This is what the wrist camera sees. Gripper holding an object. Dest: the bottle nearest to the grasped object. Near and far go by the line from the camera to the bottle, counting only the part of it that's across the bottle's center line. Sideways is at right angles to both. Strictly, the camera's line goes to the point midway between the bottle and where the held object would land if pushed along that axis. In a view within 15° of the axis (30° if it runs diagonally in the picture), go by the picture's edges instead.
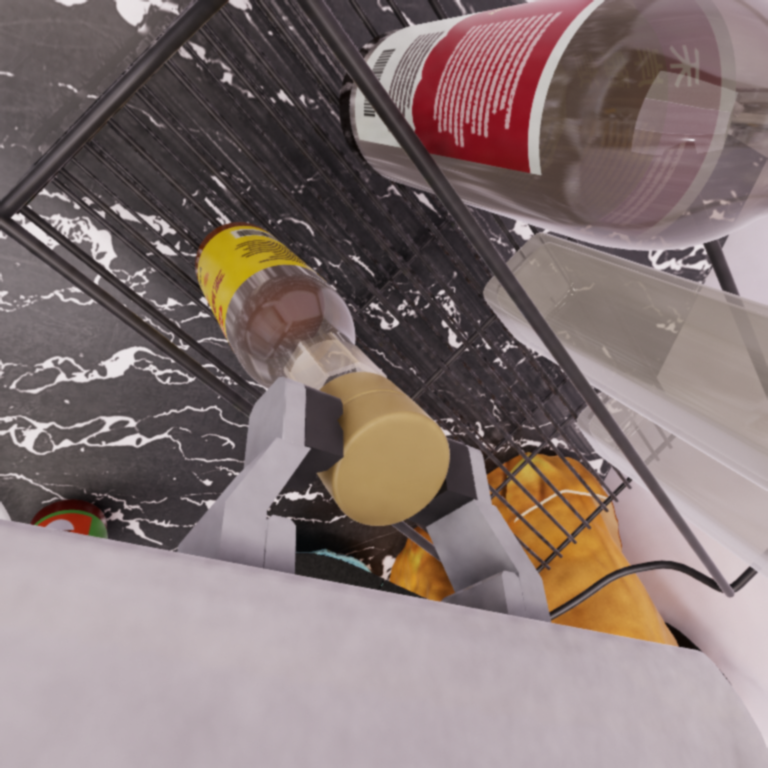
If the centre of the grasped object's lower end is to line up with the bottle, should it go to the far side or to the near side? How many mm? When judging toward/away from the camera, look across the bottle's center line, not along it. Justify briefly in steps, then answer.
Leading end at [353, 423], bottle at [350, 404]
Gap along the axis ≈ 2.8 mm
Pushed straight on, it lands at [350, 418]
Its miss has a component of 11.2 px to the far side
Scale that way ≈ 3.15 px/mm
Offset = 11.2 / 3.15 = 3.6 mm
Answer: Near side, 3.6 mm
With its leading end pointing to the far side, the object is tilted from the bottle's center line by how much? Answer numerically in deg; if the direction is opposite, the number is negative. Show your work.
Leading end at [353, 423]
20 mm back along its center line: [383, 459]
If it were straight, that would be at [384, 463]
The difference has a component of 3.1 px to the near side
At about 3.32 px/mm, that's 3.1 / 3.32 = 0.9 mm
Its rear end leans asin(0.9 / 20) = 3° that way, so its leading end points to the far side
Answer: +3
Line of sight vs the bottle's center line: 34 deg
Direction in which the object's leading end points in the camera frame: [-0.39, -0.36, 0.85]
